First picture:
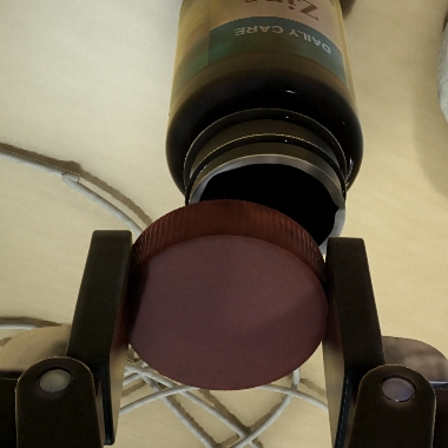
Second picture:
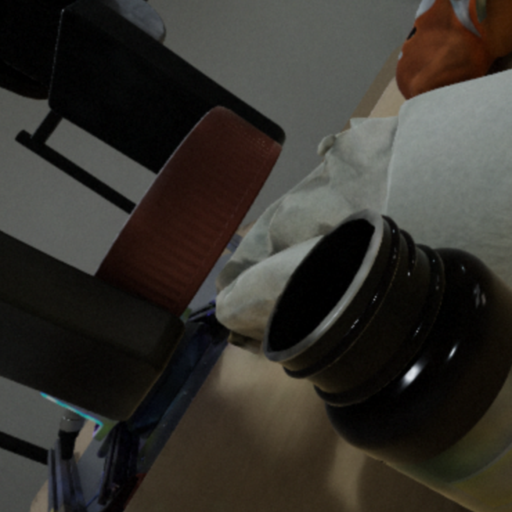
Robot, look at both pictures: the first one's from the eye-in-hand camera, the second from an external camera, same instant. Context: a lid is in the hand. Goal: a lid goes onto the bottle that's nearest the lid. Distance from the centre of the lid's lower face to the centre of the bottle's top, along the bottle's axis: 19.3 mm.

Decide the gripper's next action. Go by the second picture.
Swing the lid's back end 4° toward the top of the picture and 5° to the near side, pivoting on its leading end. Move the lid 6 mm toward the top of the picture and 6 mm to the far side. Then guide it straight on.
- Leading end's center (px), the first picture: [225, 281]
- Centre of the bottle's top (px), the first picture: [266, 218]
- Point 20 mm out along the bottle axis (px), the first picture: [268, 285]
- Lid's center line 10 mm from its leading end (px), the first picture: [224, 315]
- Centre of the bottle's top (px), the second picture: [317, 280]
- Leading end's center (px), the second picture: [213, 252]
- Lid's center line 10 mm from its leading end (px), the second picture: [154, 218]
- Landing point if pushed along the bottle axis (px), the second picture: [306, 314]
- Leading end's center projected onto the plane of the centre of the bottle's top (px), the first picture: [226, 217]
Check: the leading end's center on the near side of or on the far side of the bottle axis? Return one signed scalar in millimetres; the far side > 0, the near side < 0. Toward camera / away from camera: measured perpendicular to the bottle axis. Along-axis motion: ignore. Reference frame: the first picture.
0
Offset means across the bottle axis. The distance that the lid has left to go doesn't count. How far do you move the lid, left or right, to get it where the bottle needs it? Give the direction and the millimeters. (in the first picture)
9 mm right
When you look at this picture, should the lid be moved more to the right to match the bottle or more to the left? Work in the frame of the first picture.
right
